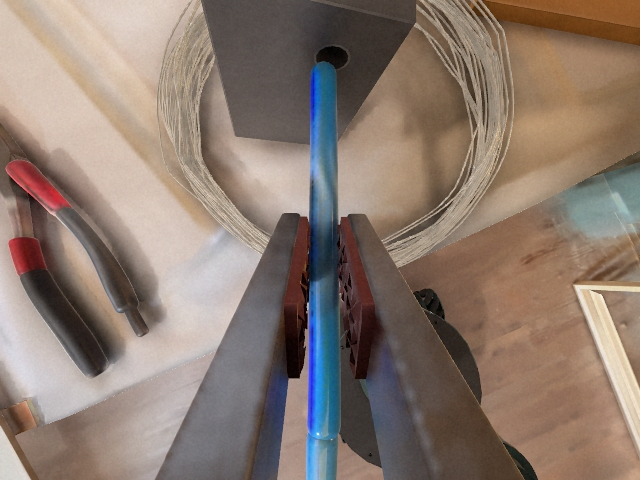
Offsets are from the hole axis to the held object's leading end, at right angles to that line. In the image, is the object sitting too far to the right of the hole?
No

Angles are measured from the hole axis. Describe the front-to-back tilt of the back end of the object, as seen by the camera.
Leaning toward the camera

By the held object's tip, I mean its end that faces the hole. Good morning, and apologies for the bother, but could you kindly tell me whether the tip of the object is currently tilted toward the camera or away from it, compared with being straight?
Away

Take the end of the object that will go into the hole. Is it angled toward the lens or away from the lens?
Away from the lens
